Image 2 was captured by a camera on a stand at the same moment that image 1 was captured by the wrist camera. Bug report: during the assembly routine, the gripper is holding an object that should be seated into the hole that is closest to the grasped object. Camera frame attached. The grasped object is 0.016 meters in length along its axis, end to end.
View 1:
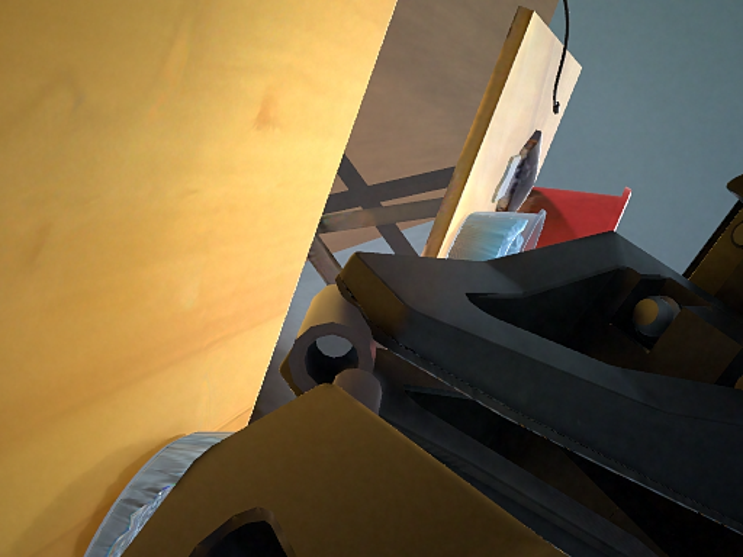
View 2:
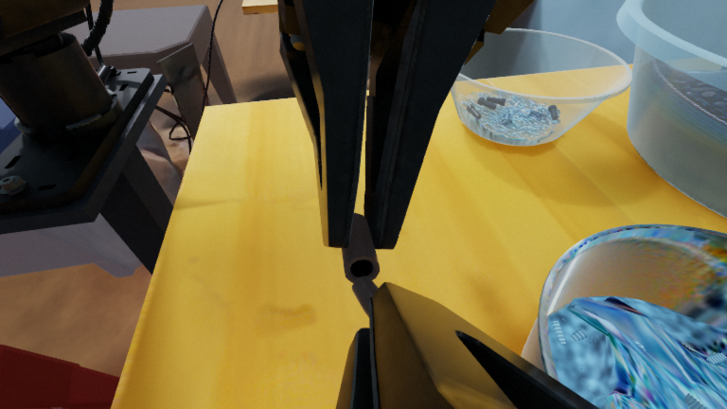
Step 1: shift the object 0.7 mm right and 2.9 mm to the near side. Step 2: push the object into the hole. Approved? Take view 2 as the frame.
No. That move goes the wrong way. Tilt the object's rear end 20 degrees left, pivoting on its leading end. Move the object 0.7 mm right and 2.9 mm to the far side. Then guide it straight in.
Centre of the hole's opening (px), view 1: [331, 363]
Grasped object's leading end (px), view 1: [357, 388]
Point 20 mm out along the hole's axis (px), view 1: [311, 433]
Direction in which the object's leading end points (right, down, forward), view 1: [0.16, -0.48, 0.86]
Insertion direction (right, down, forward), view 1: [0.03, -0.17, 0.98]
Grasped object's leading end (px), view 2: [361, 284]
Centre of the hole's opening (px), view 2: [362, 270]
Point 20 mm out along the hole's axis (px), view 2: [373, 342]
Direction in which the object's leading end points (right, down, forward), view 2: [-0.45, -0.44, 0.78]
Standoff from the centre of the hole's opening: 7.7 mm
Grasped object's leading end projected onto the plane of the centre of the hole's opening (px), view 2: [358, 261]
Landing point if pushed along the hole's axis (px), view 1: [360, 366]
